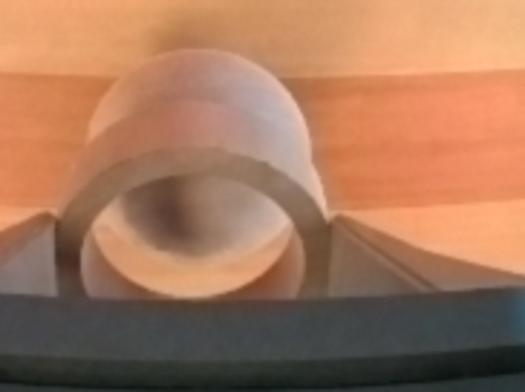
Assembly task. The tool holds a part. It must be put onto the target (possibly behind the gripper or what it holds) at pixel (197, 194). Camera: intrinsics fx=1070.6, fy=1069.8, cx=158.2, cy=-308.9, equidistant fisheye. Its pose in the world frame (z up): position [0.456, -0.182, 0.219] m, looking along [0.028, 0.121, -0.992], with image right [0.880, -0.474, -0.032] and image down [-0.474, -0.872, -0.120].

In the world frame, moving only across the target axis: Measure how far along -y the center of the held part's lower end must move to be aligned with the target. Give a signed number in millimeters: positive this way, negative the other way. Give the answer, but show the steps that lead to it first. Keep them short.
Move right ≈ 0.8 mm, along [0.88, -0.47, 0.00]
Move to the far side ≈ -0.7 mm, along [-0.47, -0.88, 0.00]
y: 0.8 × -0.47 + -0.7 × -0.88 = 0.2 mm
Answer: -0.2
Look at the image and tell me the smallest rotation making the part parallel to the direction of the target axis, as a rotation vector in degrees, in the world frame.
[-8, 4, 0]
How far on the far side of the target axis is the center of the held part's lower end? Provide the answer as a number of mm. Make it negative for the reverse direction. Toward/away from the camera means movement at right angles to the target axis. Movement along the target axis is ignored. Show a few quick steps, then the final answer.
Leading end at (192, 216), target at (197, 194)
Gap along the axis ≈ 8.3 mm
Pushed straight on, it lands at (192, 198)
Its miss has a component of 3.8 px to the far side
Scale that way ≈ 5.54 px/mm
Offset = 3.8 / 5.54 = 0.7 mm
Answer: 0.7
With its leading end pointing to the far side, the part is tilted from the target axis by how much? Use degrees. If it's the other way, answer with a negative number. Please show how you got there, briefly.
If it were straight, the part would be seen about 21° from end-on
It's seen about 31° from end-on
Its rear end leans 31 - 21 = 10° to the far side, so its leading end points to the near side
Answer: -10
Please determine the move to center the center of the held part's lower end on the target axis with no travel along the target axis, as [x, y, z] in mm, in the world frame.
[1.0, 0.2, 0.0]
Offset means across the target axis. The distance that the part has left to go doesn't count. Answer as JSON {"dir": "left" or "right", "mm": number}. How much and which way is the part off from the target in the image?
{"dir": "left", "mm": 0.8}
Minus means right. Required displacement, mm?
-0.8 mm
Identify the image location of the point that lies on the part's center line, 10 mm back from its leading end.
(192, 249)
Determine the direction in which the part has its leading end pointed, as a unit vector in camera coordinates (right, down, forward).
[0.03, -0.05, 1.00]
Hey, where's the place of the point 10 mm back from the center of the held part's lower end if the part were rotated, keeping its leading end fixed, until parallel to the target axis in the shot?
(192, 239)
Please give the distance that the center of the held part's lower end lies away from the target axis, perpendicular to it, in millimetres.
1.1 mm
